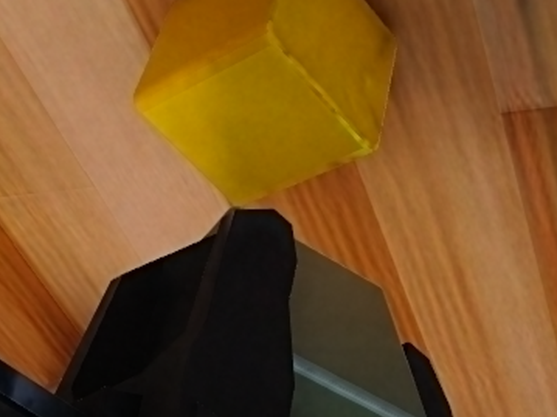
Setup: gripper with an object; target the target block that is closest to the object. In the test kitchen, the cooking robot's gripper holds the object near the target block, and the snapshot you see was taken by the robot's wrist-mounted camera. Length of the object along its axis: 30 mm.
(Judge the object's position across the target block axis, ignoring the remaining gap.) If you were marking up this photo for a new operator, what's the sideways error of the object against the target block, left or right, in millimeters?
Right, 7.4 mm
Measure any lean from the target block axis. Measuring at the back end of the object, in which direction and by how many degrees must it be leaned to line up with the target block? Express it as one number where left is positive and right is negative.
+15°
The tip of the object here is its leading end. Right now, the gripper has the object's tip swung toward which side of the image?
Left
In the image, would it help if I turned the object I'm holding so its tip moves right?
Yes
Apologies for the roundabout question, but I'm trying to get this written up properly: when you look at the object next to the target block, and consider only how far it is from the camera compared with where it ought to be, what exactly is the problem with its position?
It's too far from the camera
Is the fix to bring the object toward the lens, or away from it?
Toward the lens, 12.0 mm.
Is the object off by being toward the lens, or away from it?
Away from the lens, 12.0 mm.
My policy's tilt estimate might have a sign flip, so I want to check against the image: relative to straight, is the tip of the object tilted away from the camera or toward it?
The tip is tilted away from the camera.
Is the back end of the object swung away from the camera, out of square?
No
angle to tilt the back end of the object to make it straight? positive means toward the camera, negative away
-17°
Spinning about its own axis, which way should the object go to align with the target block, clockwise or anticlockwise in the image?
It should go clockwise.
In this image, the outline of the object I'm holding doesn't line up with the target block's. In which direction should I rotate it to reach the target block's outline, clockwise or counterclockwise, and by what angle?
Clockwise, 13°.
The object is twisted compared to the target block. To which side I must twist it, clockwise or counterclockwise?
Clockwise
